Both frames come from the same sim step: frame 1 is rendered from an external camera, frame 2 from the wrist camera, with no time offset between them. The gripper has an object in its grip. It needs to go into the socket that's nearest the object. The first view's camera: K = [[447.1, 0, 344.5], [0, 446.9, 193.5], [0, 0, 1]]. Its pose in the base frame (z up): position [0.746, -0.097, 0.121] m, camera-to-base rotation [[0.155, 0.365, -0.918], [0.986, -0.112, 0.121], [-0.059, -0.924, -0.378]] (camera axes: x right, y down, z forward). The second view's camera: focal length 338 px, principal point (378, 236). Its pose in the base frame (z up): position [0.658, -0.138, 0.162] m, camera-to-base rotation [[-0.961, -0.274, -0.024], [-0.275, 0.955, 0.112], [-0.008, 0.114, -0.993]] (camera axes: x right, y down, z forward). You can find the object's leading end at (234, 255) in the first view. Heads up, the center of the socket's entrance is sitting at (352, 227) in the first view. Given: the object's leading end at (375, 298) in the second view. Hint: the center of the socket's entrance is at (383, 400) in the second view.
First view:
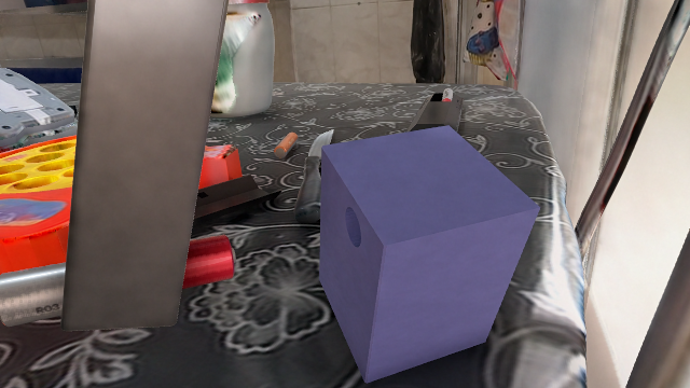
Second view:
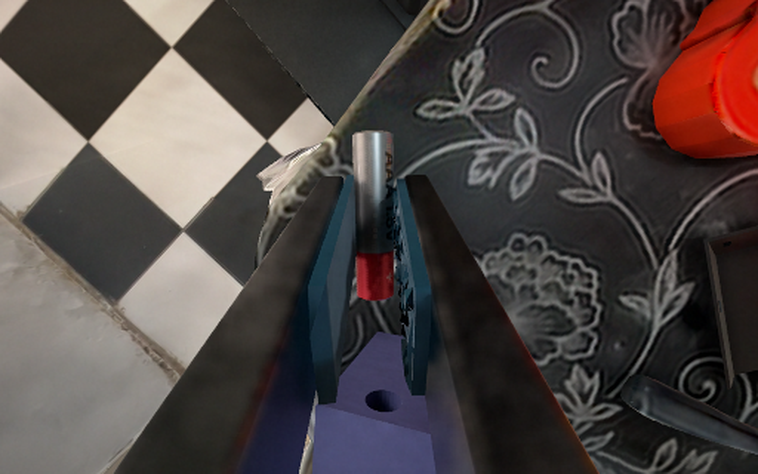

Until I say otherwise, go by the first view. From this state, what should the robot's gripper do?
Swing the object's tail end 6° further from the camera, pivoting on its leading end. Move the object 4.8 mm further from the camera. Then guide it straight in.
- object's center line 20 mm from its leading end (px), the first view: (140, 273)
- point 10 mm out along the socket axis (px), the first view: (316, 235)
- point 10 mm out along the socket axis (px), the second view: (385, 368)
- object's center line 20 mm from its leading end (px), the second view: (374, 227)
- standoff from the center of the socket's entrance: 31.3 mm
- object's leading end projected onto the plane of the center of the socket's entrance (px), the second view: (368, 403)
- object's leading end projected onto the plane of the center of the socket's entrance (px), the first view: (359, 226)
